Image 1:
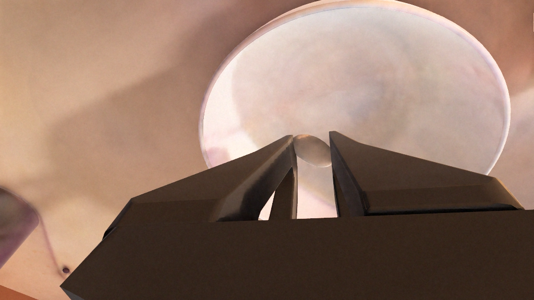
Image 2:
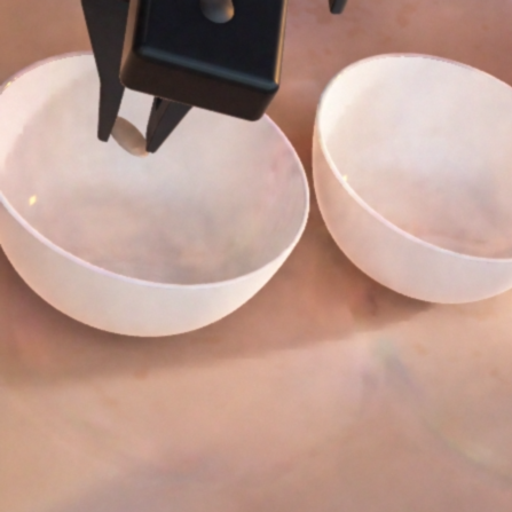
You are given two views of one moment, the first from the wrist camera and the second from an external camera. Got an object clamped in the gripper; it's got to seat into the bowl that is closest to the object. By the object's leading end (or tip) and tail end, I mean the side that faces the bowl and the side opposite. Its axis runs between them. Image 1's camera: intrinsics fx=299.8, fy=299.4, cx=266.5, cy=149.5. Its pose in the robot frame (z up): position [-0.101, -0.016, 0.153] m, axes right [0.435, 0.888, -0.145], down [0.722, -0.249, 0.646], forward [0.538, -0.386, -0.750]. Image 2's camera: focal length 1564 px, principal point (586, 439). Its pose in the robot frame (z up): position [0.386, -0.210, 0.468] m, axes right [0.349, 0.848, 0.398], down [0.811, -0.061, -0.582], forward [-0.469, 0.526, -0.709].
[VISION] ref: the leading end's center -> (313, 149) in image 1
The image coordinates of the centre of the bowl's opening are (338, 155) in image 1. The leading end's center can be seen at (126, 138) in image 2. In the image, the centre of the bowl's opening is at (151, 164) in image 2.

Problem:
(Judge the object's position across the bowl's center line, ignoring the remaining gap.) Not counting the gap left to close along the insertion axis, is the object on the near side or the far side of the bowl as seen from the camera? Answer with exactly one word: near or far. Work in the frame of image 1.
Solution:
near
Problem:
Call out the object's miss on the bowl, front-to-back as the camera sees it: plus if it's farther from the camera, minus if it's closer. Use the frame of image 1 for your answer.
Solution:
-6.2 mm
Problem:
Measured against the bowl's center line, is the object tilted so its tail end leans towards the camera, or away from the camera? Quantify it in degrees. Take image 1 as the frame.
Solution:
0.9° towards
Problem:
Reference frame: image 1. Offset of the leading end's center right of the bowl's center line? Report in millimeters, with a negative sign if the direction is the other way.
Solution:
-10.2
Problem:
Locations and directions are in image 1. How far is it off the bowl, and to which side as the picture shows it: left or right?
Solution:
10.2 mm to the left
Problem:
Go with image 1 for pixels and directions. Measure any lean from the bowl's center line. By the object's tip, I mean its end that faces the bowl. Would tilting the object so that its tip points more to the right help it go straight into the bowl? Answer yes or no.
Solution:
yes
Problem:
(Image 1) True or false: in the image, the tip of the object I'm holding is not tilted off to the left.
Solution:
False
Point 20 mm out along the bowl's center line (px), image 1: (340, 192)
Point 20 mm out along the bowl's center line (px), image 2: (162, 124)
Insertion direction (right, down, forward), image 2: [-0.40, 0.58, 0.71]
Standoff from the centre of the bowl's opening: 3.3 mm
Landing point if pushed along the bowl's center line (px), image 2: (125, 145)
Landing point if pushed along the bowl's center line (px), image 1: (313, 144)
